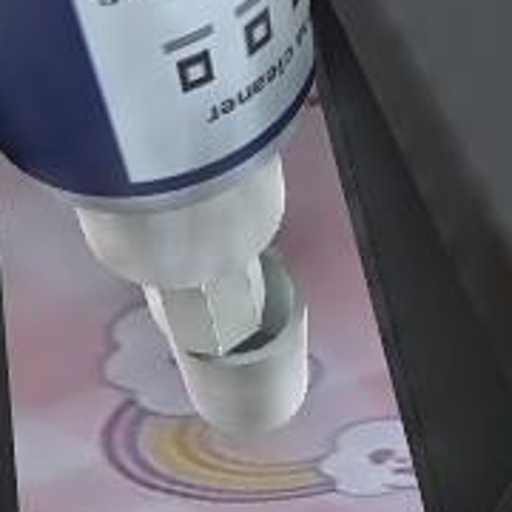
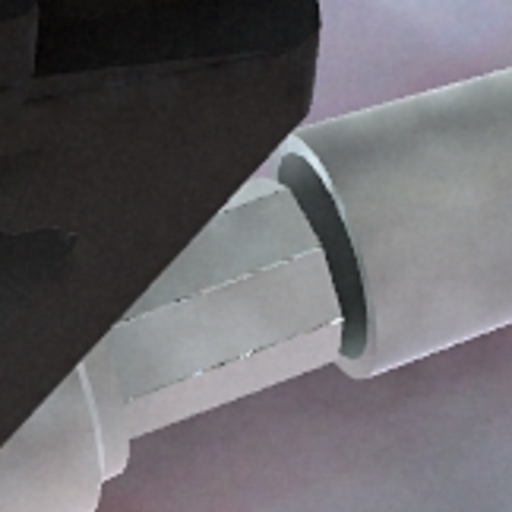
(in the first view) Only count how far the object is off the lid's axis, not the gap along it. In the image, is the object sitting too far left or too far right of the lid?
Left

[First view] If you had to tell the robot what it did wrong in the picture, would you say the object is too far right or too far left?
I'd say it's too far left.

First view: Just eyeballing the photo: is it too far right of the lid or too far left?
It's too far left.

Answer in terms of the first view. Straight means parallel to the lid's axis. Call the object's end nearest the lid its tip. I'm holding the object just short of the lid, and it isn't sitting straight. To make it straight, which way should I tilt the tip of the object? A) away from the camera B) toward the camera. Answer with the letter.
A

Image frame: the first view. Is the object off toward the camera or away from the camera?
toward the camera

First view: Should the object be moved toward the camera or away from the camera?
away from the camera
